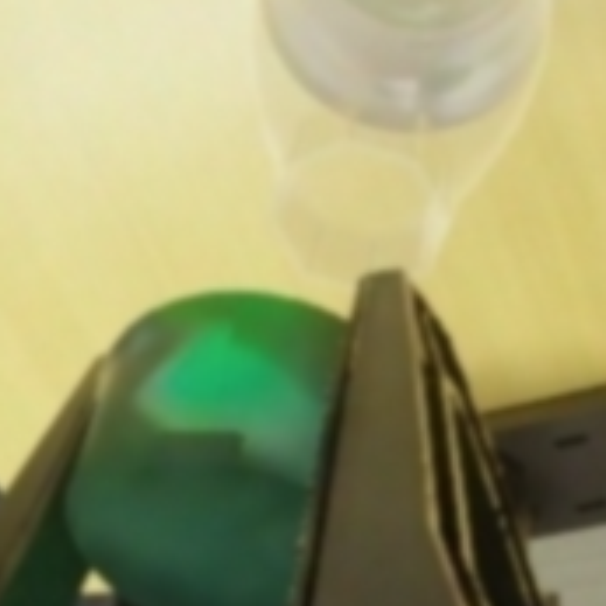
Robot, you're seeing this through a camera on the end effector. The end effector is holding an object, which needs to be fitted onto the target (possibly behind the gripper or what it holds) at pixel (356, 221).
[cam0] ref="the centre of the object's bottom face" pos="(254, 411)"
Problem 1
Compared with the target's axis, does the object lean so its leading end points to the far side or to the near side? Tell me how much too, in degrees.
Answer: 3 deg to the near side
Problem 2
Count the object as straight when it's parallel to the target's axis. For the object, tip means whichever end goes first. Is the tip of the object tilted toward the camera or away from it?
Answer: toward
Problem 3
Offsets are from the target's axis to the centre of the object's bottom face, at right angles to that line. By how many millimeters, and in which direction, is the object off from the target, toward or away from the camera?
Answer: 0.8 mm toward the camera
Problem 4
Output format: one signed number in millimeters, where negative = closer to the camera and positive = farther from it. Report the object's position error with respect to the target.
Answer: -0.8
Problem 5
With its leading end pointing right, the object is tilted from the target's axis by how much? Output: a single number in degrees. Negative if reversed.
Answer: -5
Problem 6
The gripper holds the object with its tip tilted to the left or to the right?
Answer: The tip is tilted to the left.
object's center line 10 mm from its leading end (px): (239, 487)
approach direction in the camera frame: [0.26, -0.53, 0.81]
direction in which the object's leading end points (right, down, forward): [0.18, -0.60, 0.78]
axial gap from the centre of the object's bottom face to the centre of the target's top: 41.4 mm
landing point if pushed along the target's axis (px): (317, 205)
